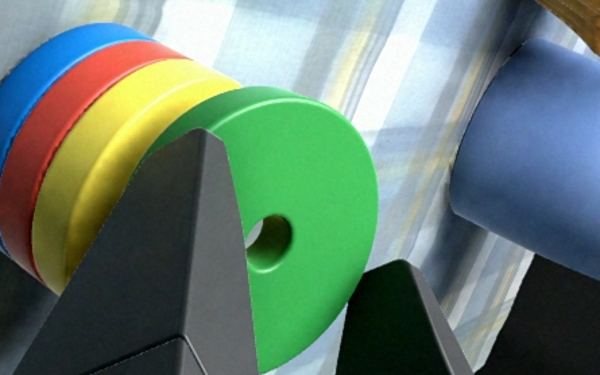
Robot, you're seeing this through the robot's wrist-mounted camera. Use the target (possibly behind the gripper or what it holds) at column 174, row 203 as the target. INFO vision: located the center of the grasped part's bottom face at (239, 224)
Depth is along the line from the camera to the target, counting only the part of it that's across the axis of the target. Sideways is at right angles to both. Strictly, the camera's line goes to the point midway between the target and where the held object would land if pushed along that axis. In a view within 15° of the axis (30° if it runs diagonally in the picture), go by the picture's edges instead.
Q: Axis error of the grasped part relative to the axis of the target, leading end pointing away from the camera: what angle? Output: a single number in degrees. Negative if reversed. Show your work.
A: If it were straight, the grasped part would be seen about 62° from end-on
It's seen about 41° from end-on
Its tail end leans 62 - 41 = 21° closer to the camera, so its leading end points farther from the camera
=> +21

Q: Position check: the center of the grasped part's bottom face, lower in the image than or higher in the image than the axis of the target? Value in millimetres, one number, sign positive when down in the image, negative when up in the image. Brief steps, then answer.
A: Leading end at (239, 224), target at (174, 203)
Gap along the axis ≈ 12.2 mm
Pushed straight on, it lands at (180, 188)
Its miss has a component of 16.1 px up in the image
Scale that way ≈ 6.44 px/mm
Offset = 16.1 / 6.44 = 2.5 mm
=> -2.5
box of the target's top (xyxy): [65, 76, 262, 325]
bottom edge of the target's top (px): (97, 324)
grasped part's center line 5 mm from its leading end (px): (258, 236)
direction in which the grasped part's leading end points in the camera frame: [-0.59, -0.24, 0.77]
